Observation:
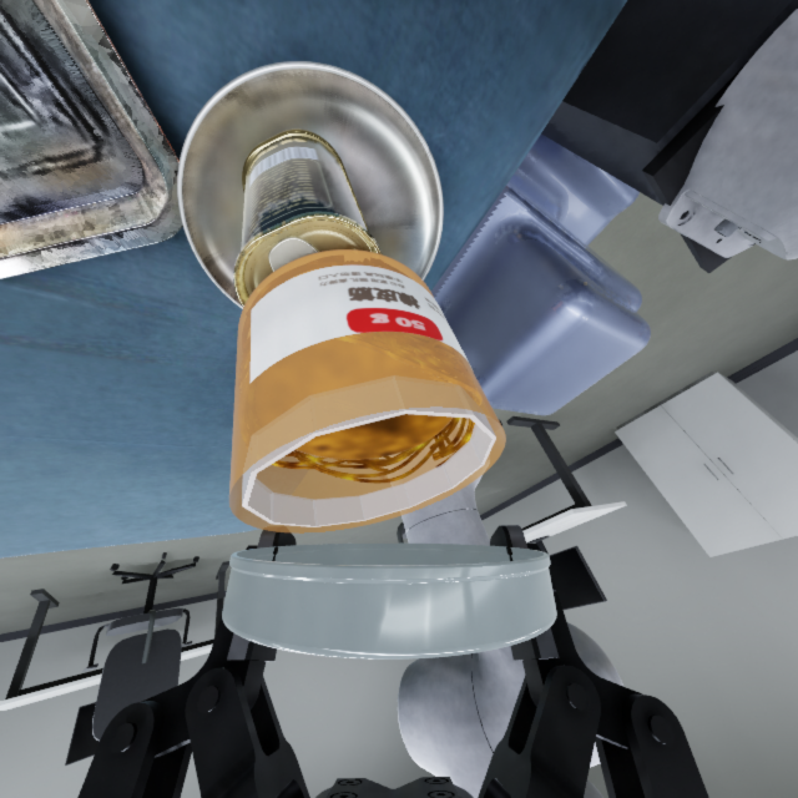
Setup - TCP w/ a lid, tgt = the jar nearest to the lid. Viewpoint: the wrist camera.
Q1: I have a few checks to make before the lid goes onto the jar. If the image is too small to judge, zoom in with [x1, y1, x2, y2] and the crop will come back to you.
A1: [180, 260, 640, 720]
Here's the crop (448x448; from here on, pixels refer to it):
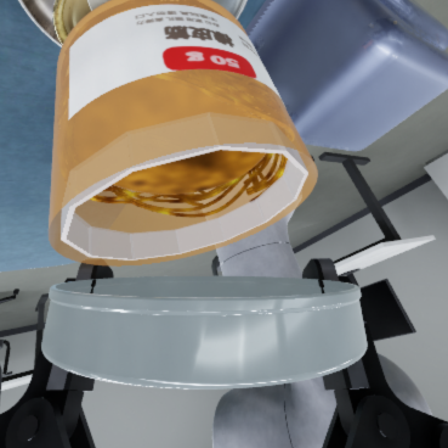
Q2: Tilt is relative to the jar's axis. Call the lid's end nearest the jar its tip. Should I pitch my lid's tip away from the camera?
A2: Yes.
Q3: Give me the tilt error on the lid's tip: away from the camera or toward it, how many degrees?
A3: Toward the camera, 13°
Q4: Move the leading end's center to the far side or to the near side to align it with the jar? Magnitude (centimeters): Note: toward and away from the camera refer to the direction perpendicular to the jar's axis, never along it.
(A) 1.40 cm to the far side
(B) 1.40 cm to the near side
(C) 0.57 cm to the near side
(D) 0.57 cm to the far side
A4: C
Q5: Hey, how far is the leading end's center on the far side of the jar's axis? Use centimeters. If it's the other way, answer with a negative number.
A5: 0.57
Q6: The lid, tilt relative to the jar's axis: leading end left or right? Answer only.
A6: Right
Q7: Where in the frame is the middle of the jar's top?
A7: x=194, y=217
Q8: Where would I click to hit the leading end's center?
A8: x=206, y=282
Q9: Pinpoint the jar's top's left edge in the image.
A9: x=71, y=248
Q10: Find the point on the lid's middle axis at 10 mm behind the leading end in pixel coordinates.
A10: x=206, y=320
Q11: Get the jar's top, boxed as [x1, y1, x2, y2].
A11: [61, 147, 306, 259]
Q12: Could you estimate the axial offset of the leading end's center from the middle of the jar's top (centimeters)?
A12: 1.87
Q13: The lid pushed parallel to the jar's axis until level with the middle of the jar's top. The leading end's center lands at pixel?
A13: x=193, y=223
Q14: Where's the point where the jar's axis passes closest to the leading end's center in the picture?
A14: x=207, y=278
